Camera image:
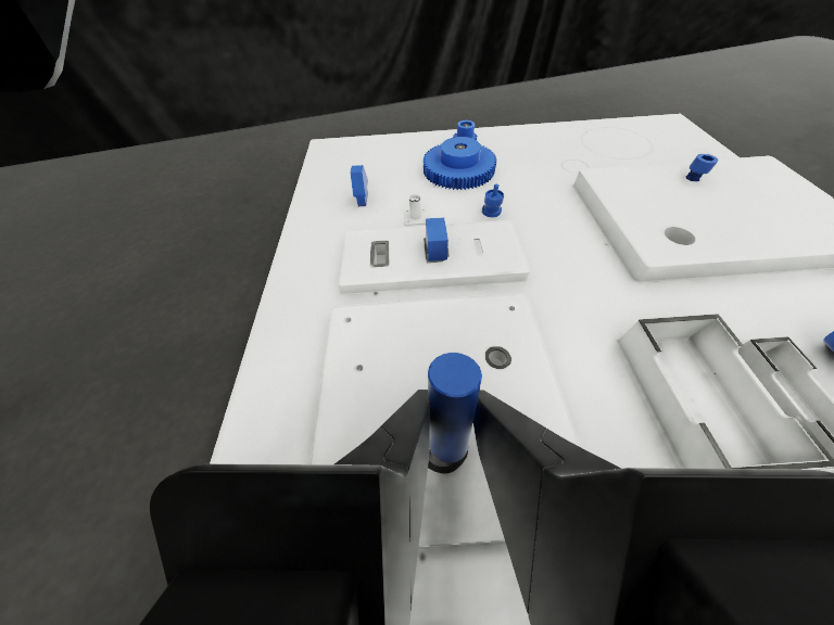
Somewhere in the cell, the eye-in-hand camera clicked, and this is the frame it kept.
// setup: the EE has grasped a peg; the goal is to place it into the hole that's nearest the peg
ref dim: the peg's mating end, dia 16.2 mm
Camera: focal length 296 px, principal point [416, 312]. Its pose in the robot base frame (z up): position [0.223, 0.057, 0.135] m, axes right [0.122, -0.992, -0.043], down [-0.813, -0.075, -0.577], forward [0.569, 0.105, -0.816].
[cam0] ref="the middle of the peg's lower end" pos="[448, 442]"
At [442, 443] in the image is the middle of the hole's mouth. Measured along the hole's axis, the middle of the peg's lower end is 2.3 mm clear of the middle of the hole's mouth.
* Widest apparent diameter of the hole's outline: 44 px
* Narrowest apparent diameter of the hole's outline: 41 px
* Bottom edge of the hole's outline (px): [443, 466]
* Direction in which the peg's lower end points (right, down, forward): [0.04, 0.73, 0.68]
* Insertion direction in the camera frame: [0.04, 0.58, 0.82]
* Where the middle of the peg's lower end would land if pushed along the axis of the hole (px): [448, 444]
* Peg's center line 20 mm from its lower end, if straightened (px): [450, 430]

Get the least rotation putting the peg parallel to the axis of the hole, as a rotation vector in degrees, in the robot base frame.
[1, -11, 0]

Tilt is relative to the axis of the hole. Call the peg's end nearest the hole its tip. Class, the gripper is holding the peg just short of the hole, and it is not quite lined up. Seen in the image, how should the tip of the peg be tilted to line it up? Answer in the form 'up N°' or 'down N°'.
up 12°

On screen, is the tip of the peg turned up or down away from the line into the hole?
down

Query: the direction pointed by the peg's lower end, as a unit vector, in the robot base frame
[-0.20, -0.02, -0.98]

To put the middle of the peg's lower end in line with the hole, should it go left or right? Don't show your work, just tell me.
Left

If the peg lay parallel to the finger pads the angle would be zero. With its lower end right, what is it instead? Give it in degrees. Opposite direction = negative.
1

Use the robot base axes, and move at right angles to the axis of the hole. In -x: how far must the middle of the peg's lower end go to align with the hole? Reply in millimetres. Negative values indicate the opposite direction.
0

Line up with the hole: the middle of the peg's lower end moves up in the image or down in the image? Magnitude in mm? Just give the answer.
0 mm
